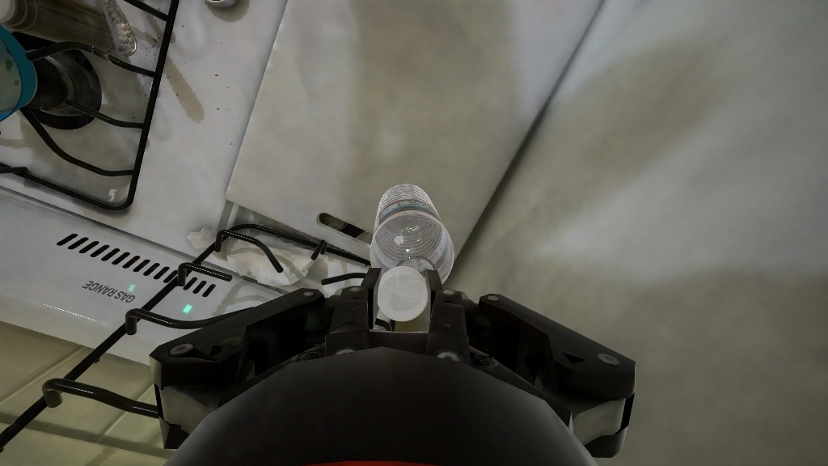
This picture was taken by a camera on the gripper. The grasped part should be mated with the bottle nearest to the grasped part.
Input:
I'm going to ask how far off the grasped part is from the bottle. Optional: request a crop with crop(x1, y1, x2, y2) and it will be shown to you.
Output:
crop(350, 230, 500, 380)
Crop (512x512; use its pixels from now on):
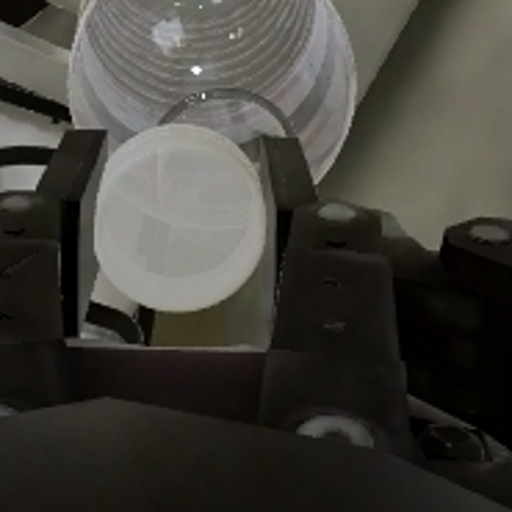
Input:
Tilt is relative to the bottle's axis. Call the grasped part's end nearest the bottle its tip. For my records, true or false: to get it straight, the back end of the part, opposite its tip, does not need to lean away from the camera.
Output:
False
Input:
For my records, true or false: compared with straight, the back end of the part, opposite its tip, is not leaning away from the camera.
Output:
True
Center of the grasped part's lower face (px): [178, 206]
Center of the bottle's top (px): [224, 160]
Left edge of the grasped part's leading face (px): [93, 216]
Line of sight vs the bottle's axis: 27°
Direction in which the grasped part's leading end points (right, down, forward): [-0.05, -0.11, 0.99]
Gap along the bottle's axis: 16.7 mm
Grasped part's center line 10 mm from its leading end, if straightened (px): [180, 237]
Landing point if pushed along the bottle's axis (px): [175, 161]
